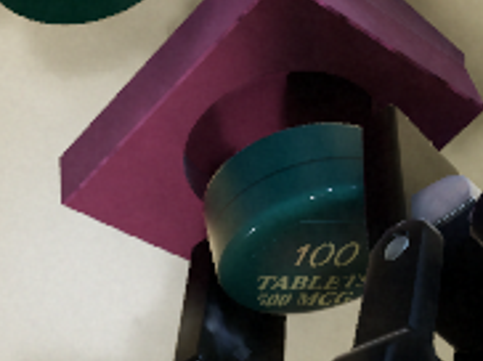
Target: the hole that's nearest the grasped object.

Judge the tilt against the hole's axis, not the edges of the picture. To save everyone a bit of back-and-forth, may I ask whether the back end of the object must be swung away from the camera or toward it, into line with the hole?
Toward

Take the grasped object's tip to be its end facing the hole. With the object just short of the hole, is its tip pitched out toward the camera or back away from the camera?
Out toward the camera

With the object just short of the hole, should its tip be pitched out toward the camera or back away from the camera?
Back away from the camera
